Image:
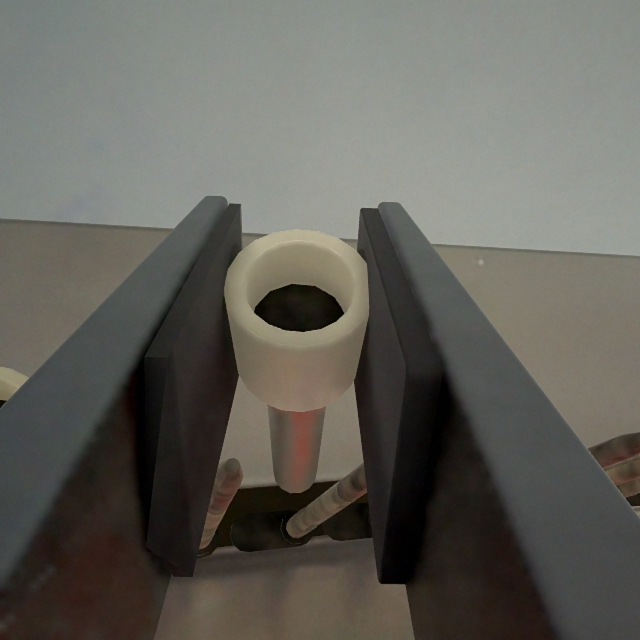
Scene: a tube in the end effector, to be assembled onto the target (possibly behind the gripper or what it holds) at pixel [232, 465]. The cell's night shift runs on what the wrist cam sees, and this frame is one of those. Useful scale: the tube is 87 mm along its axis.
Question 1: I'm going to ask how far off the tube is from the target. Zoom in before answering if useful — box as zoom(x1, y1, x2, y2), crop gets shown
zoom(210, 390, 410, 590)
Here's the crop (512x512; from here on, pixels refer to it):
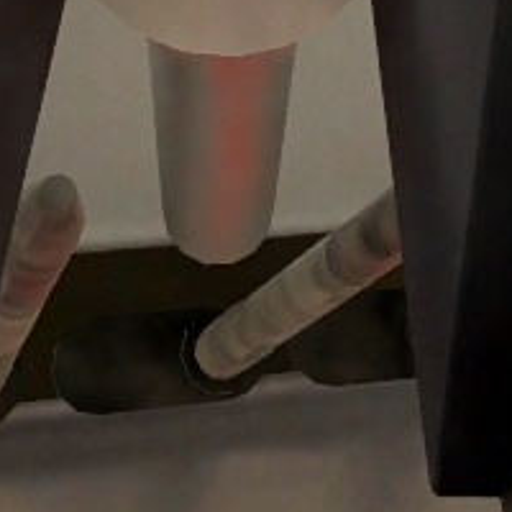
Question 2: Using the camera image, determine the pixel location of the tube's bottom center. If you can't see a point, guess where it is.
(218, 208)
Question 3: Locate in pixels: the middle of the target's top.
(58, 192)
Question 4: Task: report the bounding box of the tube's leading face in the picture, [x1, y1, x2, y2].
[162, 155, 273, 263]
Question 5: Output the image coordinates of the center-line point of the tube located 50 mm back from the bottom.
(223, 11)
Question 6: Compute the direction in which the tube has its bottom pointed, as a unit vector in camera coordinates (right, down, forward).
[-0.05, 0.55, 0.83]
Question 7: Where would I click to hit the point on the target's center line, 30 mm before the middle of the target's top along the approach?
(97, 108)
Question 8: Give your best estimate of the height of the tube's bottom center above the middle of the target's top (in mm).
4.9 mm
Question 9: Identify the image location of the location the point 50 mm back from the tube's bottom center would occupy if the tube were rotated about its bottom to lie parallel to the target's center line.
(357, 50)
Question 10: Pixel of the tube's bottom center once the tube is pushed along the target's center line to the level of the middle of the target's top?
(208, 219)
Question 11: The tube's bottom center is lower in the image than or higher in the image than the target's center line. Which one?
Lower
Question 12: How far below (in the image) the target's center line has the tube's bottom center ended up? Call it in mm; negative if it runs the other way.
1.8
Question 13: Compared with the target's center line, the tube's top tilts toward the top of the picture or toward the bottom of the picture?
Up
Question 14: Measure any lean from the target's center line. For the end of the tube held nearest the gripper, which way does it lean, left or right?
left
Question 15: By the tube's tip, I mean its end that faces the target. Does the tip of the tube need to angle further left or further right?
Further left
